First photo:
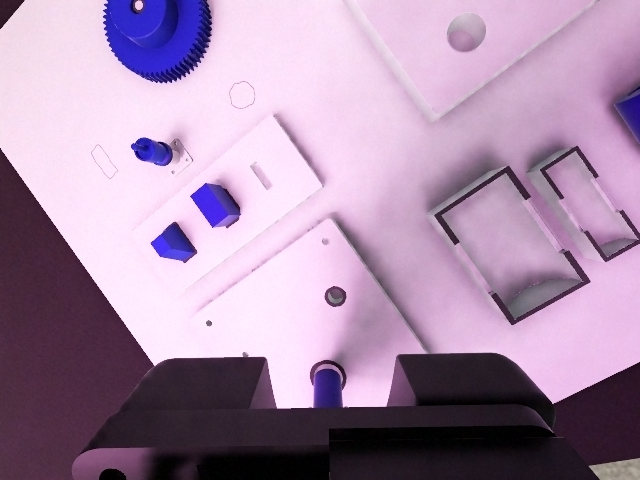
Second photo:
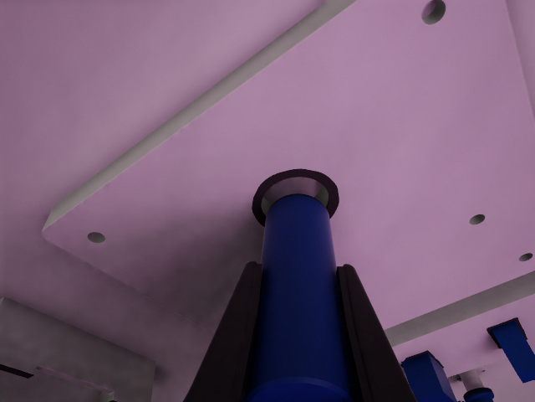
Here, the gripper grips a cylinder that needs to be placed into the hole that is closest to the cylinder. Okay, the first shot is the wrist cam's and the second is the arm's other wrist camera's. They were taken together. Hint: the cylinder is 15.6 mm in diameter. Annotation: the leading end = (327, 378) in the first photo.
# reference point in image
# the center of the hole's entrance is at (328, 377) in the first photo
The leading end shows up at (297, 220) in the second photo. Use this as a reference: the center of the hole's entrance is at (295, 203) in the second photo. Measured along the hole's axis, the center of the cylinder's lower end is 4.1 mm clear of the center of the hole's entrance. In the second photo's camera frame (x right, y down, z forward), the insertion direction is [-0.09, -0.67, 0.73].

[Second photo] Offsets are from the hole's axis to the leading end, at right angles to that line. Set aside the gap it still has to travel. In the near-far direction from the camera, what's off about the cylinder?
It's too far from the camera.

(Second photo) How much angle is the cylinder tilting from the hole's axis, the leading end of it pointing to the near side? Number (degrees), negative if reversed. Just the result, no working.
-14.2

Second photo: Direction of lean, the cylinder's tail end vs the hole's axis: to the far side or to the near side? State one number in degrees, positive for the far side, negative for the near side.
-14.2

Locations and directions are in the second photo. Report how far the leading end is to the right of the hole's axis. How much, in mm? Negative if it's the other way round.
-0.3

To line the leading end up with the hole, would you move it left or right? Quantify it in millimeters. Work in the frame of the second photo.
0.3 mm right

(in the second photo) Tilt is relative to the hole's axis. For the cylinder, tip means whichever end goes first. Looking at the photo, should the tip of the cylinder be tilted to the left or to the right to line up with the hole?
To the left.

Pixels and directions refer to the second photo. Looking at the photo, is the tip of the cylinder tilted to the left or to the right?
To the right.
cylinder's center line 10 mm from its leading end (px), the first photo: (327, 393)
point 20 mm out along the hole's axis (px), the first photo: (323, 399)
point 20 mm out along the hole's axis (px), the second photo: (308, 267)
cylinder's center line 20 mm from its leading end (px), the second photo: (298, 274)
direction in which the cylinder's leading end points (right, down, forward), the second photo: [0.06, -0.50, 0.87]
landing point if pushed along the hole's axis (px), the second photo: (295, 209)
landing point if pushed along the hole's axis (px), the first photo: (328, 374)

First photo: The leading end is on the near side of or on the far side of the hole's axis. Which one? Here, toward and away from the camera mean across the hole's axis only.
near side

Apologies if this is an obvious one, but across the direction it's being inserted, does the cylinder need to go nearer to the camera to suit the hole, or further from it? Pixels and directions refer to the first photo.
further
